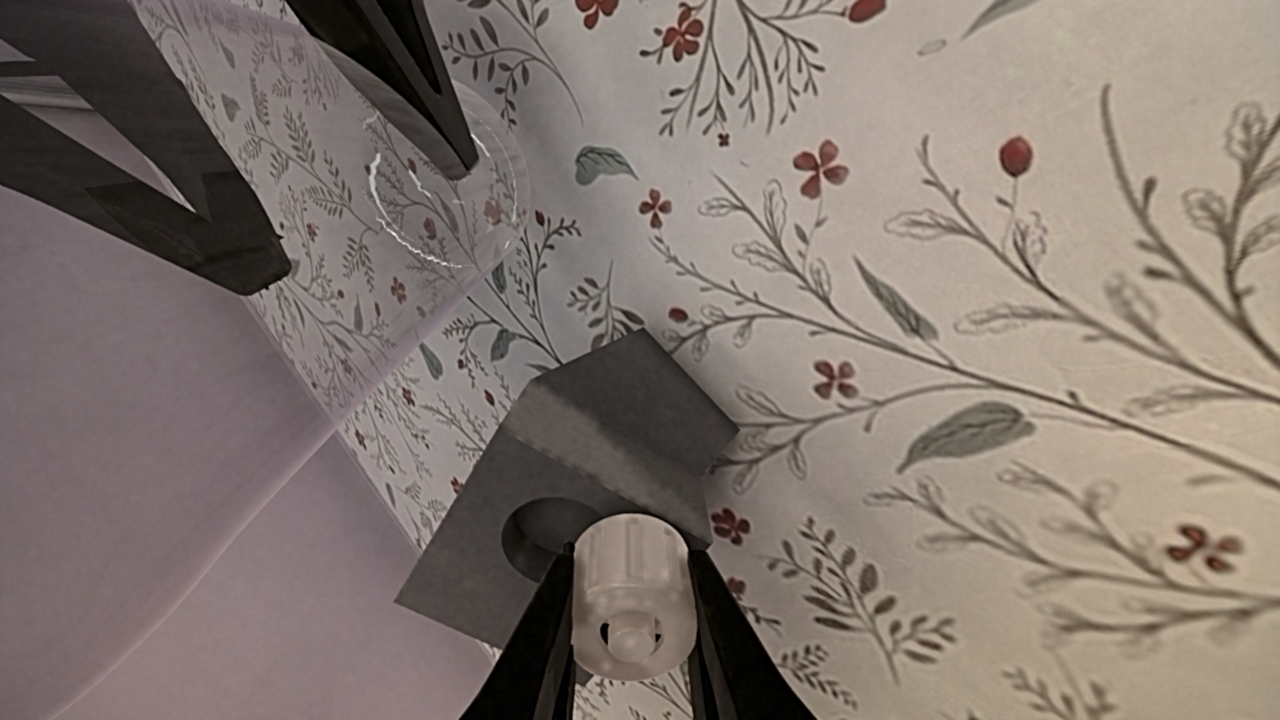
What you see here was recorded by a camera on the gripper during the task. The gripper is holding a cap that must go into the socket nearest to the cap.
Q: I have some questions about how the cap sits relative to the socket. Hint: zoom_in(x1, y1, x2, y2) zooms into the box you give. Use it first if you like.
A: zoom_in(470, 310, 880, 720)
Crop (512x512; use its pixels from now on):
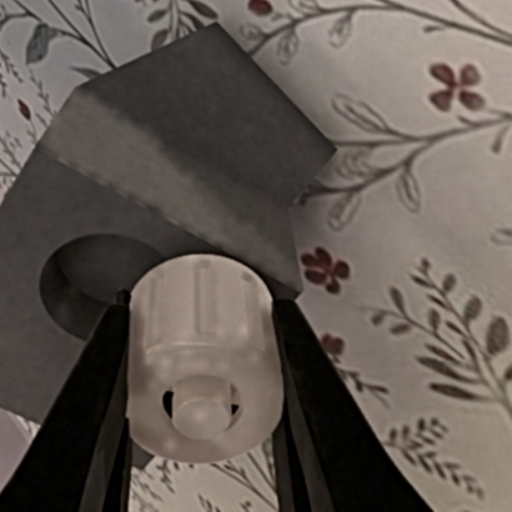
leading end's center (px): (200, 315)
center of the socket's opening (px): (110, 292)
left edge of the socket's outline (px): (39, 282)
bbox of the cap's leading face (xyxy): [125, 254, 272, 371]
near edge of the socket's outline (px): (117, 234)
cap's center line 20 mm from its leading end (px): (202, 414)
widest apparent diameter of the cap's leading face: 147 px
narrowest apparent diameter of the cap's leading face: 117 px
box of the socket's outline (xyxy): [39, 233, 181, 346]
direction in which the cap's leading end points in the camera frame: [-0.04, -0.32, 0.95]
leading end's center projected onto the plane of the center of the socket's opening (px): (201, 291)
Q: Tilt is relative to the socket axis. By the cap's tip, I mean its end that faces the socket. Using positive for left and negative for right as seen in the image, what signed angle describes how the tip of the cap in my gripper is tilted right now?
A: 3°
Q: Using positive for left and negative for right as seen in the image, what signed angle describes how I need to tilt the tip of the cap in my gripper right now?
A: -3°
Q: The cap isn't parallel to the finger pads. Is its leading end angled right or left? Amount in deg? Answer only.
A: left, 1°
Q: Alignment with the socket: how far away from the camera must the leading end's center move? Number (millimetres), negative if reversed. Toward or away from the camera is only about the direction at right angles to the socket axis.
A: 3.4
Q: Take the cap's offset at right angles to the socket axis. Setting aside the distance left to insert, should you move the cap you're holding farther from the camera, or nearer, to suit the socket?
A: Farther
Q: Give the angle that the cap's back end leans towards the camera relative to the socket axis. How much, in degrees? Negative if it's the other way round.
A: 2
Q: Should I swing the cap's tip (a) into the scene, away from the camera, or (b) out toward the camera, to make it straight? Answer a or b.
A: b
